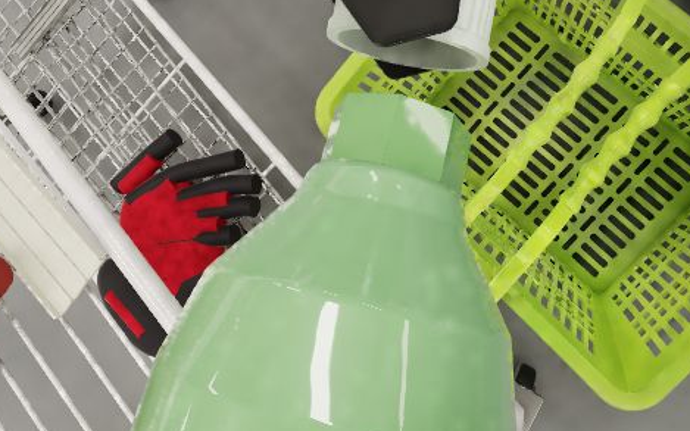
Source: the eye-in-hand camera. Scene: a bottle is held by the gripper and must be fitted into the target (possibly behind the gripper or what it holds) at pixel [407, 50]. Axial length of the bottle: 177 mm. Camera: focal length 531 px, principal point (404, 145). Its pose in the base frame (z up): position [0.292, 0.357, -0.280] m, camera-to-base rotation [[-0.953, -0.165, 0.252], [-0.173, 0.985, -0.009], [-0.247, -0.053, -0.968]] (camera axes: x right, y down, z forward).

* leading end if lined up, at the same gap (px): (394, 121)
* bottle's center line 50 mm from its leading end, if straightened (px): (356, 381)
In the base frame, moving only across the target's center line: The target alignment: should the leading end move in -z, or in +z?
-z
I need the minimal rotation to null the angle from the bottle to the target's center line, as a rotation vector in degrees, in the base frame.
[-16, 0, -1]
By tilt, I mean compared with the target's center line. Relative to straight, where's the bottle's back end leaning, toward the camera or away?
It's leaning toward the camera.
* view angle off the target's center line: 78.7 deg
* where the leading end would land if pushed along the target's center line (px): (415, 48)
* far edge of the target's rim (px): (405, 62)
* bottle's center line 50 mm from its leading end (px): (336, 402)
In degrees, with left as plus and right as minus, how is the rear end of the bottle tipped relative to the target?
+3.2°
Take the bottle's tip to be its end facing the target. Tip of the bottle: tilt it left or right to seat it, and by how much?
Left by 3.2°
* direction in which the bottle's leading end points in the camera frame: [0.22, -0.93, 0.30]
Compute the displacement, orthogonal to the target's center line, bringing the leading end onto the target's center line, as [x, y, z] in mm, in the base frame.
[2.4, 0.0, -2.5]
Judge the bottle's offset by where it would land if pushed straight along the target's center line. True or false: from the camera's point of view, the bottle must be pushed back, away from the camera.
True
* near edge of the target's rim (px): (409, 33)
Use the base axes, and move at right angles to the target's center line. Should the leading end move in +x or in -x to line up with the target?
+x
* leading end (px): (402, 122)
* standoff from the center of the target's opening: 14.4 mm
